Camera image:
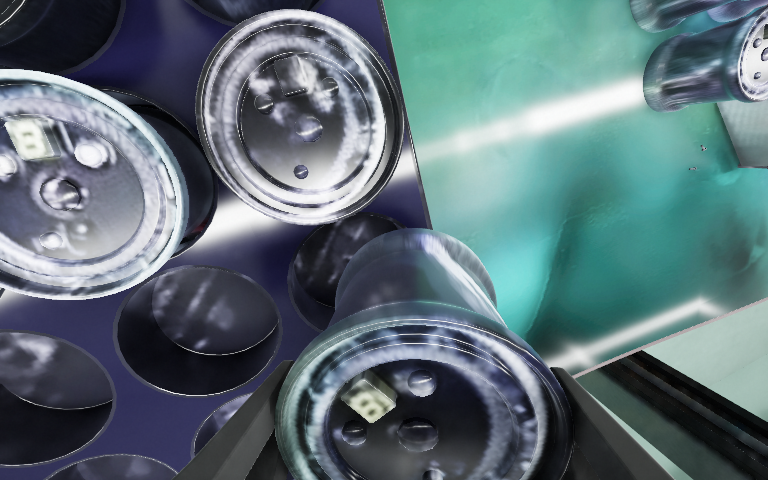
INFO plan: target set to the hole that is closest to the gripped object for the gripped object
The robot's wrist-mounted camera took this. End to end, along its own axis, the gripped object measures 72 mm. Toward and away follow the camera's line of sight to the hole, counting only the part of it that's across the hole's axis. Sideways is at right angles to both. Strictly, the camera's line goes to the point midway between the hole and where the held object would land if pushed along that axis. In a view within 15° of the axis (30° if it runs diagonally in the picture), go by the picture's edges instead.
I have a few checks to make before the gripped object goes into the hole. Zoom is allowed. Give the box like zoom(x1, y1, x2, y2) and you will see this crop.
zoom(210, 60, 630, 480)
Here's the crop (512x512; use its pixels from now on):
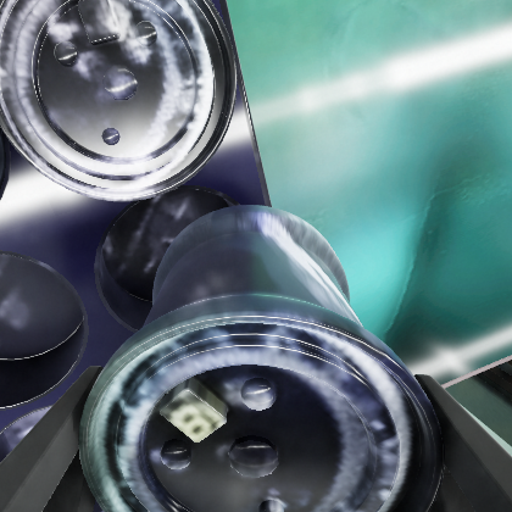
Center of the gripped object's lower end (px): (248, 291)
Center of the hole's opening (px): (183, 266)
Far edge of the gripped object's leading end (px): (285, 361)
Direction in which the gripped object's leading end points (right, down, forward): [0.08, -0.30, 0.95]
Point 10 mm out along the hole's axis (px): (187, 275)
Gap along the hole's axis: 30.7 mm
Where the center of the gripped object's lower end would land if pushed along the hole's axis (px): (226, 262)
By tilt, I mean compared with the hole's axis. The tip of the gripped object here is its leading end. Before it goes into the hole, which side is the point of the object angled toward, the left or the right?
It's angled toward the right.
